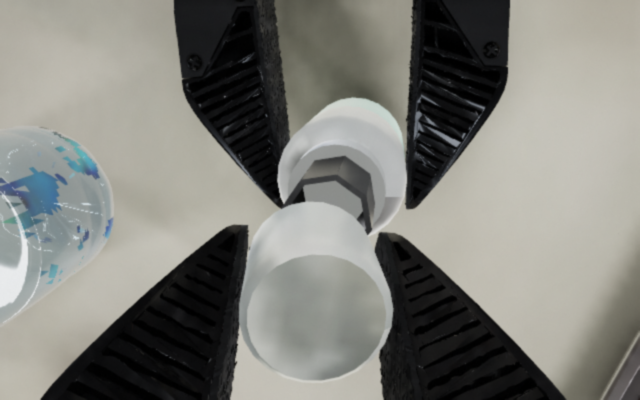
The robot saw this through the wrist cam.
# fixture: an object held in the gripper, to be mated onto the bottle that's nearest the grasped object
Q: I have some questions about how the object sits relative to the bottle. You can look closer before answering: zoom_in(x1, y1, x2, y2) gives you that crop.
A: zoom_in(250, 150, 470, 370)
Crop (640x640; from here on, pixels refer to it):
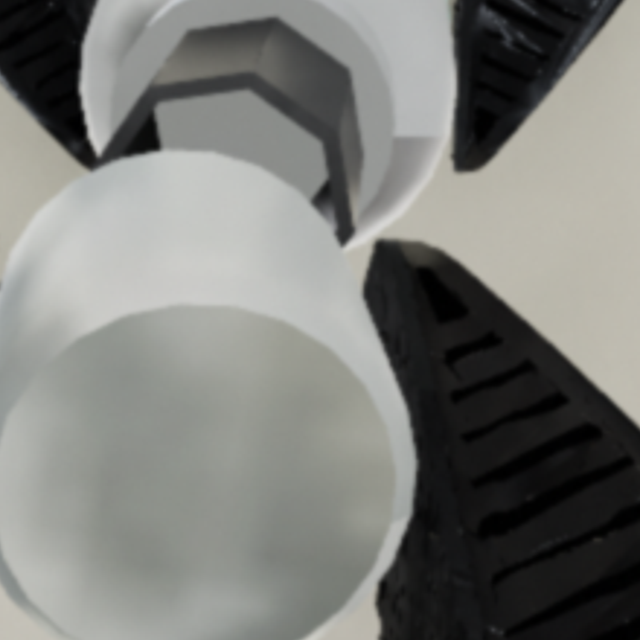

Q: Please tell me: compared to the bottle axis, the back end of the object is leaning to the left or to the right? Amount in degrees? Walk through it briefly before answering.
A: Leading end at (177,324)
20 mm back along its center line: (189,444)
If it were straight, that would be at (134,437)
The difference has a component of 53.8 px to the right
At about 15.91 px/mm, that's 53.8 / 15.91 = 3.4 mm
Its back end leans asin(3.4 / 20) = 10° that way, so its leading end points to the left
=> right, 10°

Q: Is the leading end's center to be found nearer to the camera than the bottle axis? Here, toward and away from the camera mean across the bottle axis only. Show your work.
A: Leading end at (177,324), bottle at (221,199)
Gap along the axis ≈ 12.5 mm
Pushed straight on, it lands at (198,269)
Its miss has a component of 73.7 px further from the camera
Scale that way ≈ 11.68 px/mm
Offset = 73.7 / 11.68 = 6.3 mm
=> no

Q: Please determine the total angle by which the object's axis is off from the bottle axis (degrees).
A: 10°
